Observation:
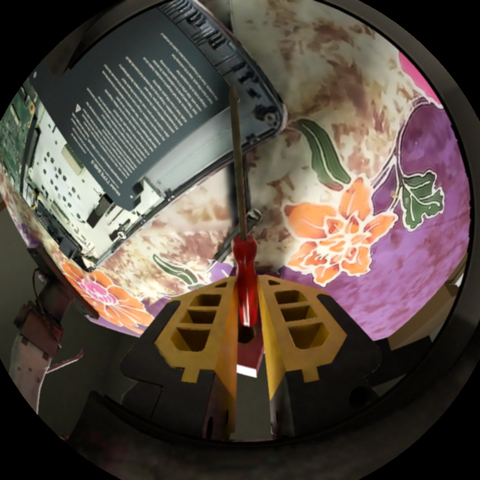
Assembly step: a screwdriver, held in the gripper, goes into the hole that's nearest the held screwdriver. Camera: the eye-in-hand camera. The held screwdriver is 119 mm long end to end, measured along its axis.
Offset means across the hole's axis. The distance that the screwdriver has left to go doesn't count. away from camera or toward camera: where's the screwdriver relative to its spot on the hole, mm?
away from camera, 2.1 mm
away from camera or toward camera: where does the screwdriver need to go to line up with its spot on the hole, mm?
toward camera, 2.1 mm
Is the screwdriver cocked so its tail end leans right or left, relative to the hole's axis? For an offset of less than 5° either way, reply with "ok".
ok
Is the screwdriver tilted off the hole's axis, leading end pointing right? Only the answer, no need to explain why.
No
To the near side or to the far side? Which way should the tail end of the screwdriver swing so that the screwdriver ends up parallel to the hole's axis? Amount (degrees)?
Near side, 9°
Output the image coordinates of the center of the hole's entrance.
(243, 331)
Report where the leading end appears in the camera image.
(249, 322)
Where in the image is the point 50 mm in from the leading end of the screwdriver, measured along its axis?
(244, 255)
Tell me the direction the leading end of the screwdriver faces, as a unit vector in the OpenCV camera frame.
[0.07, 0.87, 0.49]
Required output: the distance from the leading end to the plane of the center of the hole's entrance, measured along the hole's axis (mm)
8.3 mm
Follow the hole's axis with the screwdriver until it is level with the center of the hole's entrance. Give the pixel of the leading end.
(249, 328)
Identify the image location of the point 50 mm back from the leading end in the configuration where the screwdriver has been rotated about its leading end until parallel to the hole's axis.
(242, 268)
